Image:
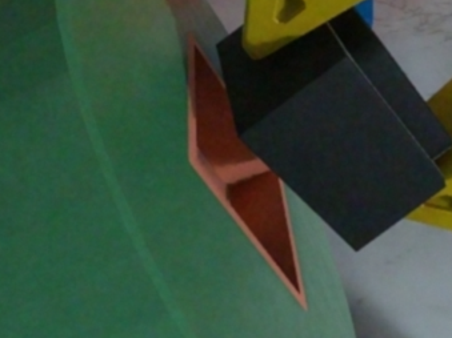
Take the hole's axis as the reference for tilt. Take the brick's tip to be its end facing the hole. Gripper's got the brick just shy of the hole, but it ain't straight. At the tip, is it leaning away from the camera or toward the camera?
Away

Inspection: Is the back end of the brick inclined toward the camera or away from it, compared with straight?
The back end is inclined 2.0° toward the camera.

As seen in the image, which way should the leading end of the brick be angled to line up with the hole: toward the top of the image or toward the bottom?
top

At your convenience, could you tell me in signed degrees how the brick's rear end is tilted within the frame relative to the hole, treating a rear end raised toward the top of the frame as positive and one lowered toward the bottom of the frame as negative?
+11.3°

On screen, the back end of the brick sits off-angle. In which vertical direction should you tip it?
Down
